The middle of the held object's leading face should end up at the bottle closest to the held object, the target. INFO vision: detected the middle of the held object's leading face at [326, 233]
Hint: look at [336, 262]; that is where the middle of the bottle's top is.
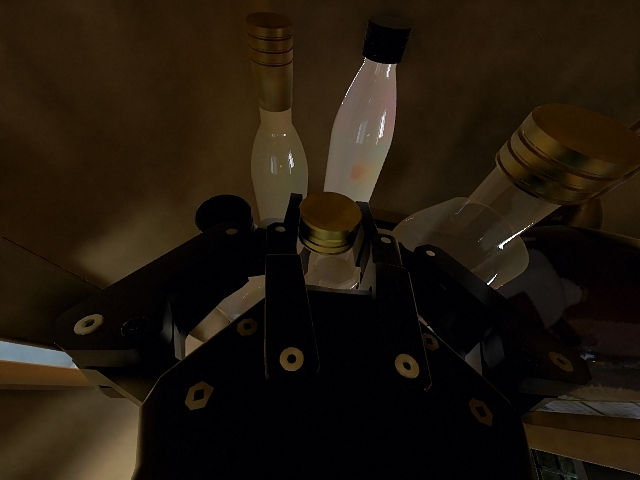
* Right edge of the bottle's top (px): [364, 269]
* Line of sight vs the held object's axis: 44.9 degrees
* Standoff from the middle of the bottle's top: 6 mm
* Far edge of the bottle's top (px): [341, 239]
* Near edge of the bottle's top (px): [331, 288]
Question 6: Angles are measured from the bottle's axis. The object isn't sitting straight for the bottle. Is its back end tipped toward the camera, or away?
Away
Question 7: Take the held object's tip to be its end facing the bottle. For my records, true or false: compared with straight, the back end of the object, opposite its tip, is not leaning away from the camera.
False
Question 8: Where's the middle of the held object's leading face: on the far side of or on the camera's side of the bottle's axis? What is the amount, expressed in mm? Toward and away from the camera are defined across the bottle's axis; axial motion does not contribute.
Far side, 13 mm
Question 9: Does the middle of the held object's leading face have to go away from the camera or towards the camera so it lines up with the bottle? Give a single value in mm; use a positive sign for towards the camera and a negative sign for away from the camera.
+13
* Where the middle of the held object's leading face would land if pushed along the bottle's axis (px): [325, 239]
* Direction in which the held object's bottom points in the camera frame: [-0.11, 0.67, 0.73]
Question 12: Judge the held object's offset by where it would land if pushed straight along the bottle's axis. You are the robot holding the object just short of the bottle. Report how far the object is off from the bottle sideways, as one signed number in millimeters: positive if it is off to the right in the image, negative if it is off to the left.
-10 mm
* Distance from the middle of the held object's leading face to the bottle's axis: 17 mm
